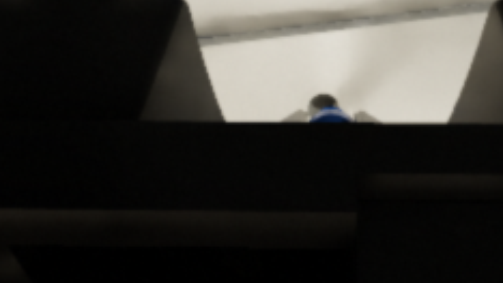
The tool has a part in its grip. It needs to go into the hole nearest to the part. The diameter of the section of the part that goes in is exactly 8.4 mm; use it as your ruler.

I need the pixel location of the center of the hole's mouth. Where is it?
(323, 109)
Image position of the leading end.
(331, 120)
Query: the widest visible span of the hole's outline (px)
31 px
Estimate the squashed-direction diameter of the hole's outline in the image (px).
29 px
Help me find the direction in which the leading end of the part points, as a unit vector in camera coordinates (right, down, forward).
[0.03, -0.05, 1.00]
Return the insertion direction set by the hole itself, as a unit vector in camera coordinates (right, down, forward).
[0.00, -0.19, 0.98]
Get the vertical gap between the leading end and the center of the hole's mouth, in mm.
8.5 mm
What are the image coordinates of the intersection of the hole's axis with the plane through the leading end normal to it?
(323, 118)
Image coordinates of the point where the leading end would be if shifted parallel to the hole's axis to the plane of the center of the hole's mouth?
(330, 111)
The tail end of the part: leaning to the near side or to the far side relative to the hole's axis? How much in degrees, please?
Hard to tell from this view: probably between 24 deg to the near side and 34 deg to the far side. I'd look again from closer, or from another side.
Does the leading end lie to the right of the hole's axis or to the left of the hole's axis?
right
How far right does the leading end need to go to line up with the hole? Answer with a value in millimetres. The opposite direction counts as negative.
-2.0
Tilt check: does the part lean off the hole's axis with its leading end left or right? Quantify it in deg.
Unclear from this view: somewhere between 16 deg left and 43 deg right. I'd look again from closer, or from another side.
